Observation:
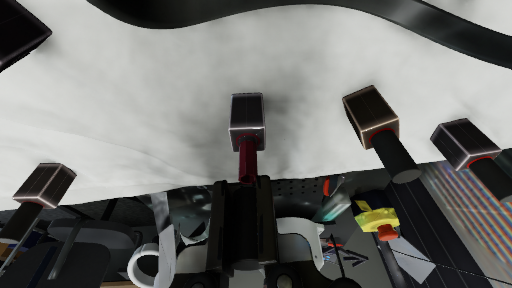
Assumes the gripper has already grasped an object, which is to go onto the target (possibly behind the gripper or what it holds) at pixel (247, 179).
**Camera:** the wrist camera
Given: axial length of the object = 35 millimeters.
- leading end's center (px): [247, 194]
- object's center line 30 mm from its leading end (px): [248, 253]
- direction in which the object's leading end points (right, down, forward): [-0.04, -0.70, 0.71]
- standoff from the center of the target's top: 15 mm
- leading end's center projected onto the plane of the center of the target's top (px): [247, 171]

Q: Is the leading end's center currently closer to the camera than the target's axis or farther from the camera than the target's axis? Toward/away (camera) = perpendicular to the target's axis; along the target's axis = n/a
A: closer

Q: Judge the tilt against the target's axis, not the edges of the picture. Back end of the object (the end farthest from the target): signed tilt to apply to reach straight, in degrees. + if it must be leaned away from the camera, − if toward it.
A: 4°

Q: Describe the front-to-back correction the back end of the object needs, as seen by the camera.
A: Leaning away from the camera
